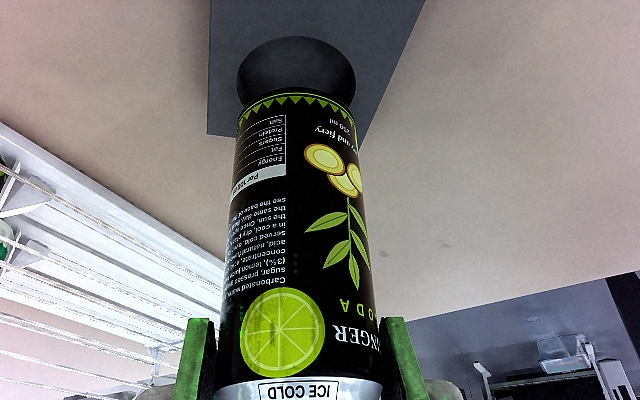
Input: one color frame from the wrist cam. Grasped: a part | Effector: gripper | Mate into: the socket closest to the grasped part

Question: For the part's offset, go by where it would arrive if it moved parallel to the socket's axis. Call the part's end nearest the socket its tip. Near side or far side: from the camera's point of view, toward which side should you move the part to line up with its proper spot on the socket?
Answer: Near side
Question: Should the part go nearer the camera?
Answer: Yes
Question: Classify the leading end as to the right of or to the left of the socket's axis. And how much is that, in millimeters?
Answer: 0.3 mm left
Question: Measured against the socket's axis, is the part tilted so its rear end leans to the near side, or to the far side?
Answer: far side
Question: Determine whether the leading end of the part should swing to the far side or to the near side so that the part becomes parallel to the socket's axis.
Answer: far side
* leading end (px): (296, 120)
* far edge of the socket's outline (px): (296, 131)
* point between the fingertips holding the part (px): (297, 327)
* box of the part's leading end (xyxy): [248, 83, 343, 150]
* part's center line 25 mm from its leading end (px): (296, 160)
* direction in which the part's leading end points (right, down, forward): [-0.04, -0.84, 0.54]
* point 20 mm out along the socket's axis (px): (296, 117)
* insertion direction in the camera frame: [-0.04, -0.81, 0.59]
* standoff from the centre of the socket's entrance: 10.8 mm
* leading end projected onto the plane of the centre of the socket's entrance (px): (296, 105)
